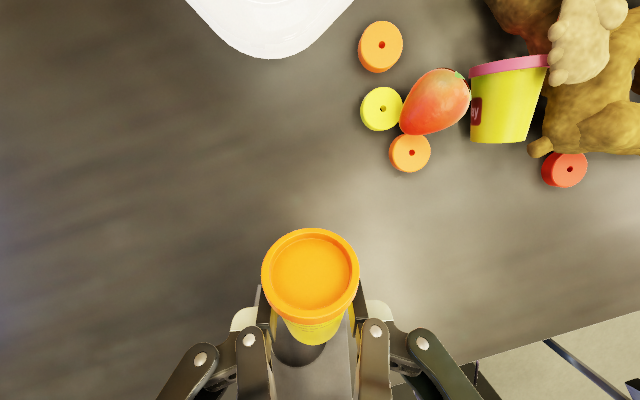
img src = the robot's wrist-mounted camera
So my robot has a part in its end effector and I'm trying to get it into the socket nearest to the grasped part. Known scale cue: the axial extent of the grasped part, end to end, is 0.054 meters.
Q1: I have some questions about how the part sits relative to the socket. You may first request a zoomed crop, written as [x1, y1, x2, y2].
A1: [210, 220, 390, 400]
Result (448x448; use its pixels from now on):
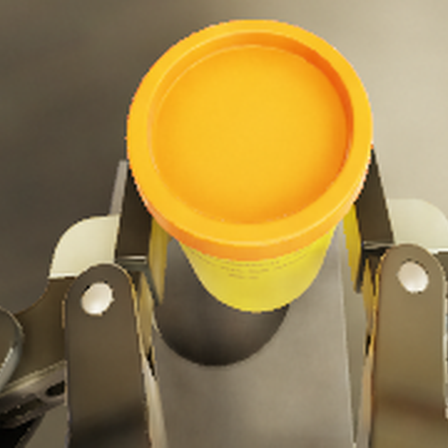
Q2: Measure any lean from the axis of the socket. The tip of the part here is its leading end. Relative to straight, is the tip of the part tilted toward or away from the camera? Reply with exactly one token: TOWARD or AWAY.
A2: TOWARD
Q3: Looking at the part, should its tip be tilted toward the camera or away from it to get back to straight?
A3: away
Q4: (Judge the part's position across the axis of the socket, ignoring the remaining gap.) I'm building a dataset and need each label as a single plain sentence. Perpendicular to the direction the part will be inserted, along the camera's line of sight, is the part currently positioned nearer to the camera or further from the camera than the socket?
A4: It is positioned further from the camera.
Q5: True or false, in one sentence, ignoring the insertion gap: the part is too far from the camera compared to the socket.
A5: True, it is too far from the camera.
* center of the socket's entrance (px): (220, 271)
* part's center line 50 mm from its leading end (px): (250, 124)
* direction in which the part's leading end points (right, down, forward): [0.01, 0.76, 0.65]
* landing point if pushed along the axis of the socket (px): (258, 253)
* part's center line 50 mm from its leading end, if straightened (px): (254, 143)
